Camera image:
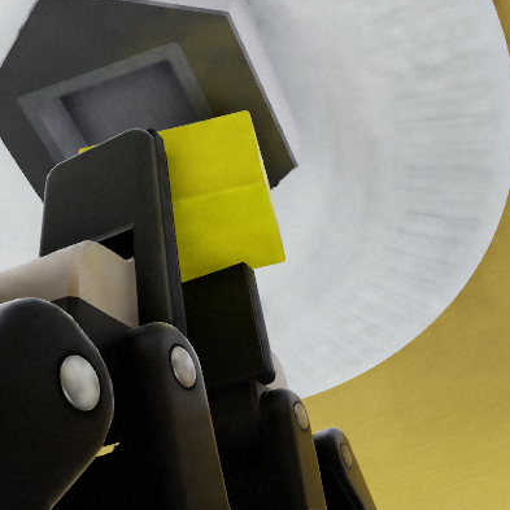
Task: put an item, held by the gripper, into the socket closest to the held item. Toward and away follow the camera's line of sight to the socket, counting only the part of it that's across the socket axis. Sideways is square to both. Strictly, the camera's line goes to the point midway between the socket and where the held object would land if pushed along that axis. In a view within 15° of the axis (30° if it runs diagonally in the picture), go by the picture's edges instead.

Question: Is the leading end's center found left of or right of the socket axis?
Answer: right

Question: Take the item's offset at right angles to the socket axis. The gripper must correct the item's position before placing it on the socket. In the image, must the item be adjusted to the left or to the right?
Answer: To the left

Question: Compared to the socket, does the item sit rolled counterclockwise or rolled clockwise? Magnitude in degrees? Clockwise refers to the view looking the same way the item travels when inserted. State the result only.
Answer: clockwise, 11°

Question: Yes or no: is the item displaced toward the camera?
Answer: Yes

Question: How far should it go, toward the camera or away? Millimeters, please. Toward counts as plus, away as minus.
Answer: -5.7 mm

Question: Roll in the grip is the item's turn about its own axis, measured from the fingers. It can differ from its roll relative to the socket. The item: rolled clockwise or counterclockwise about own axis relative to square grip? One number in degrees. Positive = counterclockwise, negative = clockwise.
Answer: -15

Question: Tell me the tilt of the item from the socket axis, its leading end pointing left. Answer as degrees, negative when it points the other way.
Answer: +18

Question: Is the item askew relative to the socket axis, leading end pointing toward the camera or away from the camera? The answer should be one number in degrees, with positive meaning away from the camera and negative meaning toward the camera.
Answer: -6

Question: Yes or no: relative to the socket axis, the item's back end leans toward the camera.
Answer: no

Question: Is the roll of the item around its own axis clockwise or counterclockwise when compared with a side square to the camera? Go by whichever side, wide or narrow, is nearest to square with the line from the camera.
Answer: counterclockwise
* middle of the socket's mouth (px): [126, 138]
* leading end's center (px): [180, 173]
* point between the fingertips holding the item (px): [149, 198]
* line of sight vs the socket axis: 39°
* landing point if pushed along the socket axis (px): [190, 143]
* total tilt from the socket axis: 19°
